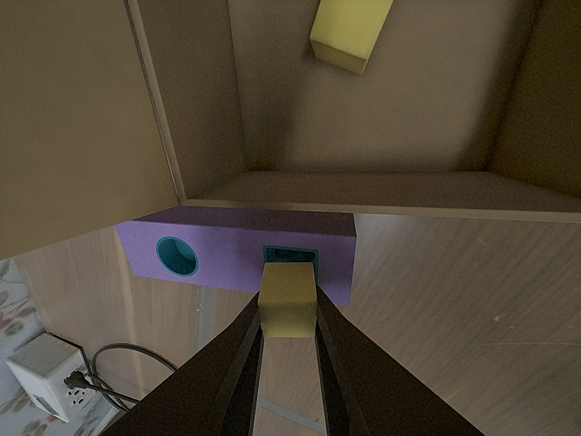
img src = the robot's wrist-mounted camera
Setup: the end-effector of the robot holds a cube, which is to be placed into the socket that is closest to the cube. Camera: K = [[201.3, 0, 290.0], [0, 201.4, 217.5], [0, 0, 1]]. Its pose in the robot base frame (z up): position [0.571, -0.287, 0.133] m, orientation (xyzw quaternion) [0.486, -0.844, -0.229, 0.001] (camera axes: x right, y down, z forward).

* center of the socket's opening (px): (290, 270)
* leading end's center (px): (289, 279)
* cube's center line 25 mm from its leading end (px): (288, 320)
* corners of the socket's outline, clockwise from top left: (265, 247), (315, 252), (314, 292), (269, 286)
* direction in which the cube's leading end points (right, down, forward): [0.02, -0.49, 0.87]
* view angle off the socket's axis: 40°
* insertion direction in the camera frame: [0.22, -0.39, 0.90]
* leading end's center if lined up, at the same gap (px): (288, 275)
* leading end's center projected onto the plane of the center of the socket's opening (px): (291, 273)

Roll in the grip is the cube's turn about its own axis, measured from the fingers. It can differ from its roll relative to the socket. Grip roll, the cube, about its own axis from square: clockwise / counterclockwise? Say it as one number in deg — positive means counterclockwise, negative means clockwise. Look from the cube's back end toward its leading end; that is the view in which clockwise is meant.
0

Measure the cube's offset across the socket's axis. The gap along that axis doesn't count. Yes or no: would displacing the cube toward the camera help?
Yes

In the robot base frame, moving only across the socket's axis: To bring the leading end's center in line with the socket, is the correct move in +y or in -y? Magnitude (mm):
-y, 1 mm

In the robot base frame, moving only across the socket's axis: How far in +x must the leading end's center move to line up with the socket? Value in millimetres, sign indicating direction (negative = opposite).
2

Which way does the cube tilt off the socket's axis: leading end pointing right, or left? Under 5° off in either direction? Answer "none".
left

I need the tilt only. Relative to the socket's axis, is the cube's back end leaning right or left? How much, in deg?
right, 13°

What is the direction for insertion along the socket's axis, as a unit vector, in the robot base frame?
[0.00, 0.00, -1.00]

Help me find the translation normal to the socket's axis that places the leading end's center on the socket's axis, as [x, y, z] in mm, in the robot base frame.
[2.1, -1.0, 0.0]

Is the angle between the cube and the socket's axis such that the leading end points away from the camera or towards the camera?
towards

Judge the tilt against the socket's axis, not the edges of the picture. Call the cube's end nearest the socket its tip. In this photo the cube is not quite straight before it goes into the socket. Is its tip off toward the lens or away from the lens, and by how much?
Toward the lens, 3°
